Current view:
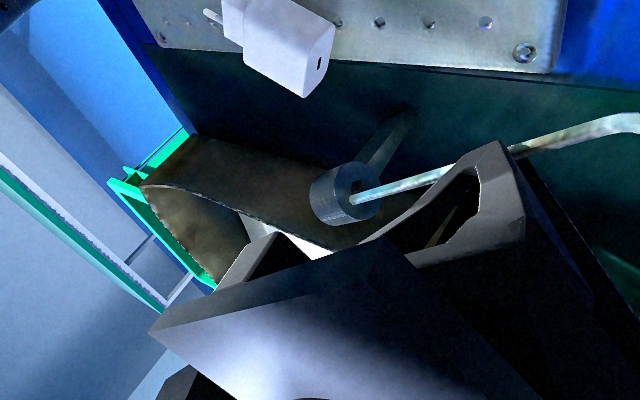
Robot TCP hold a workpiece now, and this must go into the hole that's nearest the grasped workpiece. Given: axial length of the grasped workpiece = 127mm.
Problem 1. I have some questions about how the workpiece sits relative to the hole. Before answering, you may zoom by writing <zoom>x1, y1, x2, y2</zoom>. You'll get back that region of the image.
<zoom>290, 150, 390, 250</zoom>
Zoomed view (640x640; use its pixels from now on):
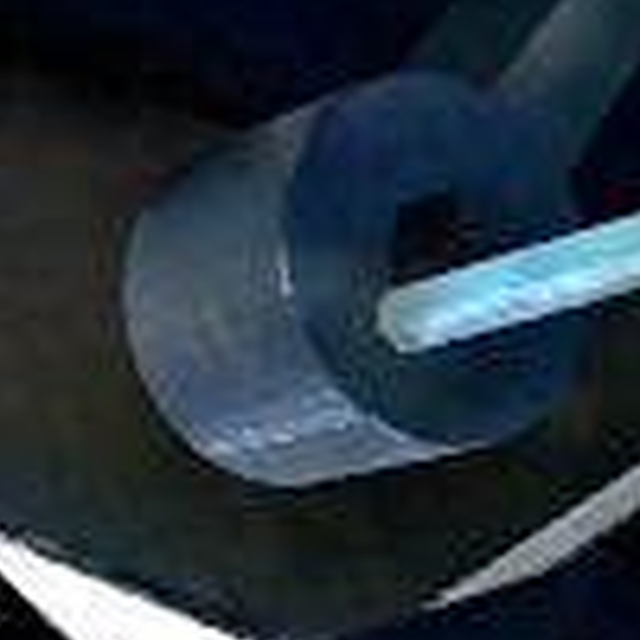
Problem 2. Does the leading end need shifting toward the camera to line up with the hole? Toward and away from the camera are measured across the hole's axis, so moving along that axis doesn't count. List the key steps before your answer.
Leading end at (404, 319), hole at (443, 257)
Gap along the axis ≈ 1.3 mm
Pushed straight in, it lands at (395, 322)
Its miss has a component of 64.0 px toward the camera
Scale that way ≈ 10.06 px/mm
Offset = 64.0 / 10.06 = 6.4 mm
Final answer: no
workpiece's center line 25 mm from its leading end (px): (617, 257)
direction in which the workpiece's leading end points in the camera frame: [-0.53, 0.17, 0.83]
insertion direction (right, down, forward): [-0.51, 0.17, 0.84]
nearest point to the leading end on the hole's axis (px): (452, 254)
